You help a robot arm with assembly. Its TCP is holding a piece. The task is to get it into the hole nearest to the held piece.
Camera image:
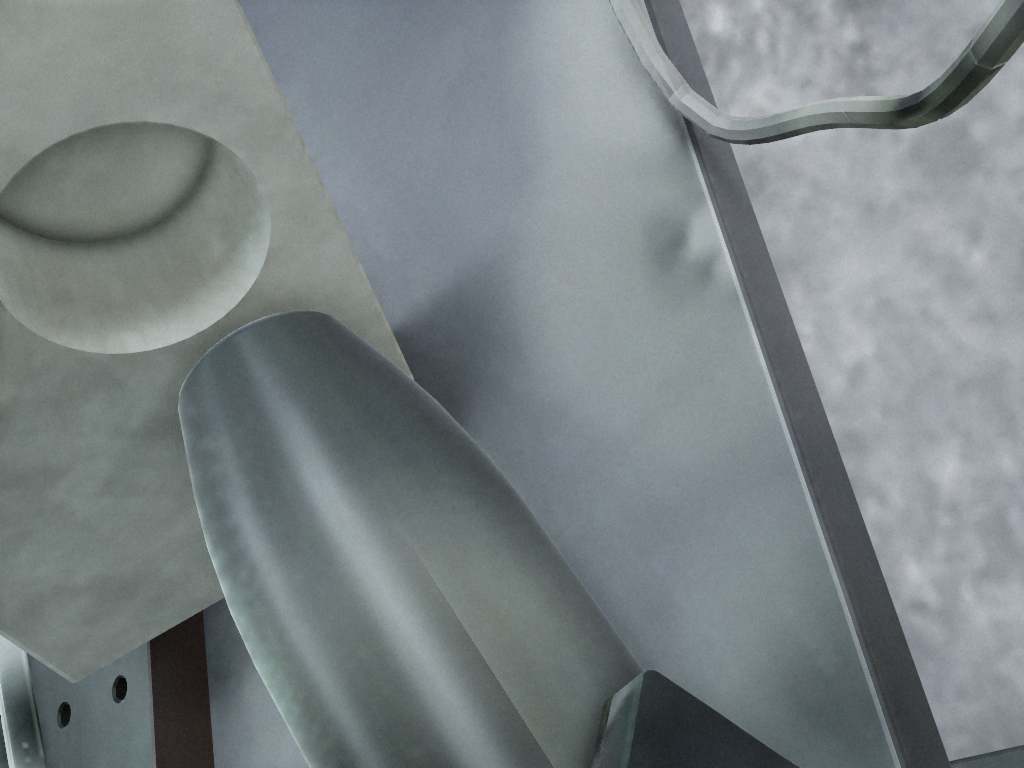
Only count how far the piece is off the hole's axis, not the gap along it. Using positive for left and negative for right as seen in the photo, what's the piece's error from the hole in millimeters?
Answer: -8 mm

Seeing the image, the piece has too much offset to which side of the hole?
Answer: The right

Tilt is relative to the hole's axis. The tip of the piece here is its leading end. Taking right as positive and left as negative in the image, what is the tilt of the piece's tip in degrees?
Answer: -5°

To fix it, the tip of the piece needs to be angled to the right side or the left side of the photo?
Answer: It needs to be angled to the right side.

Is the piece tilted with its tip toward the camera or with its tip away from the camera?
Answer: It's tilted 15° with its tip toward the camera.

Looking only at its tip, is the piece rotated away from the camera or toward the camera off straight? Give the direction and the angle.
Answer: Toward the camera, 15°

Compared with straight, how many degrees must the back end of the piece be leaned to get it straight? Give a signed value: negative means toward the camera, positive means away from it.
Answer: -15°

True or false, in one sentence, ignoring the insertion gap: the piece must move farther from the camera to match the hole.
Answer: False, it must not move farther from the camera.

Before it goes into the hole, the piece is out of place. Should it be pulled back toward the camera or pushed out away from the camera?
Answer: Pulled back
